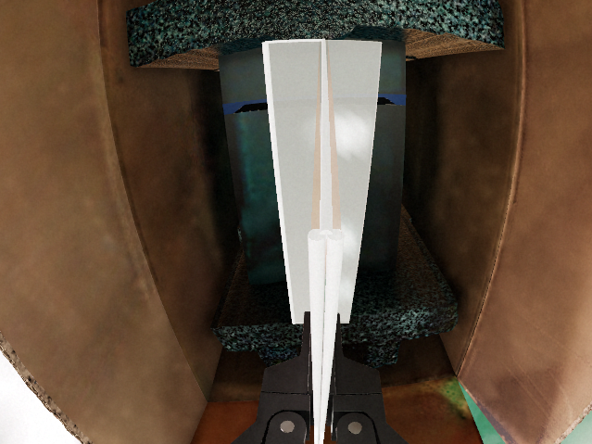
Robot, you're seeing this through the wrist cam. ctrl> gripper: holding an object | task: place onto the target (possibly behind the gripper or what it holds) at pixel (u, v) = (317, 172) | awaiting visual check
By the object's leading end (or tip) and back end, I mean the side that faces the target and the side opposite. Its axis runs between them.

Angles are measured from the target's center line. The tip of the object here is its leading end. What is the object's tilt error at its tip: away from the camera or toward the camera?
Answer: The tip is off by 18° toward the camera.
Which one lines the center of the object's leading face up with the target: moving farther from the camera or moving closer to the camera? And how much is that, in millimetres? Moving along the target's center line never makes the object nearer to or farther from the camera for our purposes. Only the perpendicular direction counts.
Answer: farther, 0.3 mm
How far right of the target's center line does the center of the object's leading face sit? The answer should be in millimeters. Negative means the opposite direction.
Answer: 0.0
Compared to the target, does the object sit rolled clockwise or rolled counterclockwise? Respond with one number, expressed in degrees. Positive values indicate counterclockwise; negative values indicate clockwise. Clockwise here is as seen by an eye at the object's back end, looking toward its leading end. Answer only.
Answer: -2
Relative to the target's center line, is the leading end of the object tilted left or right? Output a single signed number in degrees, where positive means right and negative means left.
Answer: 2
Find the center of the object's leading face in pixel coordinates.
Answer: x=321, y=229
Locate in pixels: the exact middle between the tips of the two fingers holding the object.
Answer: x=321, y=326
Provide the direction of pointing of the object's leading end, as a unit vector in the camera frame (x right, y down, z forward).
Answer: [0.01, -0.76, 0.66]
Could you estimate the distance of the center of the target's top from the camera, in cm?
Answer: 29.0 cm
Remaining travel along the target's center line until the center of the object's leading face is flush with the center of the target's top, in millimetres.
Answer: Can't tell exactly at this size: roughly 112 to 142 mm. A closer look would help.
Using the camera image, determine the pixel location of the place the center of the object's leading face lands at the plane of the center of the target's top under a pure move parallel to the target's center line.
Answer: x=317, y=172
